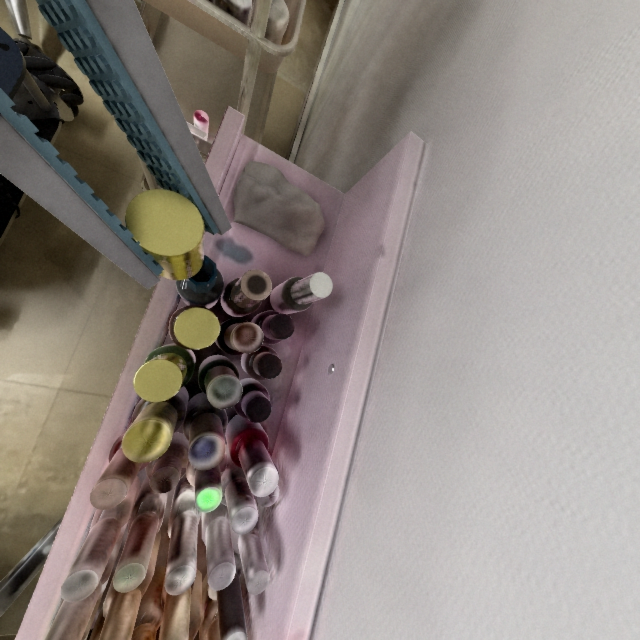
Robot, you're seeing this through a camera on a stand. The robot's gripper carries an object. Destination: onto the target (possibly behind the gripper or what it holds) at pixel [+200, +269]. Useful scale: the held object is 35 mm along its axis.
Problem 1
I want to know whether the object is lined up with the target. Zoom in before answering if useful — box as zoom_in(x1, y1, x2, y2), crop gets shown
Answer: zoom_in(110, 190, 240, 320)
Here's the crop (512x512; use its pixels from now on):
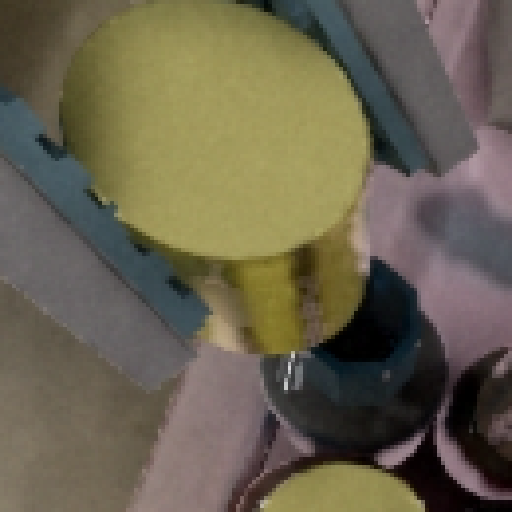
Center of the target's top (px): [357, 314]
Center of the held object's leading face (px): [260, 258]
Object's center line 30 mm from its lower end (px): [229, 152]
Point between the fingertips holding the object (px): [236, 188]
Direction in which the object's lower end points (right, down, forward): [-0.42, 0.06, 0.91]
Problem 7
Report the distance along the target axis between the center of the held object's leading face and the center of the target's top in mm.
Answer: Can't tell exactly from nearly end-on: about 15 to 31 mm. A side view would settle it.
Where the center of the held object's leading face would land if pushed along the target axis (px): [275, 306]
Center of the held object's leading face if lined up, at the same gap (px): [357, 270]
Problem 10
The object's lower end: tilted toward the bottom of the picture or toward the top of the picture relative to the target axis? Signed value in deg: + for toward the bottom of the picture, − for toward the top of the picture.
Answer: 1
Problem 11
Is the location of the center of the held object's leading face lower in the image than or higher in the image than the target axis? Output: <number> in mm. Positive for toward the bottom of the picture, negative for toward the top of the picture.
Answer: 0
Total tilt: 1°
